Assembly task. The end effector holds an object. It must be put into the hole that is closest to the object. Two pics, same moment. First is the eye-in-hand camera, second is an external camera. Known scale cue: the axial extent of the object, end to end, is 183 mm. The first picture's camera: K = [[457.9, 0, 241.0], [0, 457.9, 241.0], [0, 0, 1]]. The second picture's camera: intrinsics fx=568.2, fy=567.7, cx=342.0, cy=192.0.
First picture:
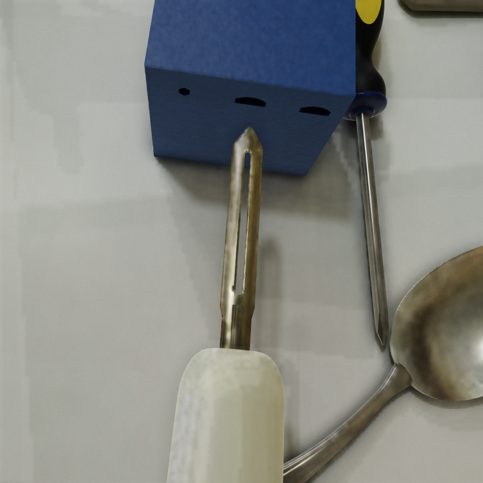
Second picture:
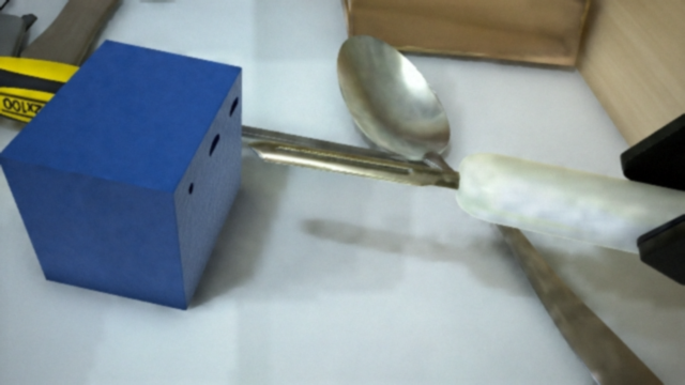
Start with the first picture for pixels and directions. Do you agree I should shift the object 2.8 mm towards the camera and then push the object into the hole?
No. That move goes the wrong way. Move the object 2.8 mm away from the camera. Then push it straight in.
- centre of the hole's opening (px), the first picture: (250, 101)
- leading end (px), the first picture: (249, 127)
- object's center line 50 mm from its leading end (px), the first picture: (238, 279)
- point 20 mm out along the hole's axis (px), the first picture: (246, 154)
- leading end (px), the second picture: (248, 144)
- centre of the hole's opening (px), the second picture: (214, 143)
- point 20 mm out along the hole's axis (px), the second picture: (272, 155)
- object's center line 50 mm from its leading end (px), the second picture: (396, 173)
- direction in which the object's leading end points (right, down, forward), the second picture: [-0.98, -0.20, 0.03]
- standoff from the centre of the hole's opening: 11.6 mm
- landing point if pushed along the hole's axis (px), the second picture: (214, 137)
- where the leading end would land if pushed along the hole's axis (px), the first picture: (252, 96)

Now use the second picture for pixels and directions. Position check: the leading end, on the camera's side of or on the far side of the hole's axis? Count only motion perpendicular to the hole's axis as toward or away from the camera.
camera's side

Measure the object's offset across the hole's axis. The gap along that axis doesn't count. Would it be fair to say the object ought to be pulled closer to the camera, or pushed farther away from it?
pushed

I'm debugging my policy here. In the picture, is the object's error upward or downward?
Upward

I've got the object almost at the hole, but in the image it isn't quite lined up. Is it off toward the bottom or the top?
top
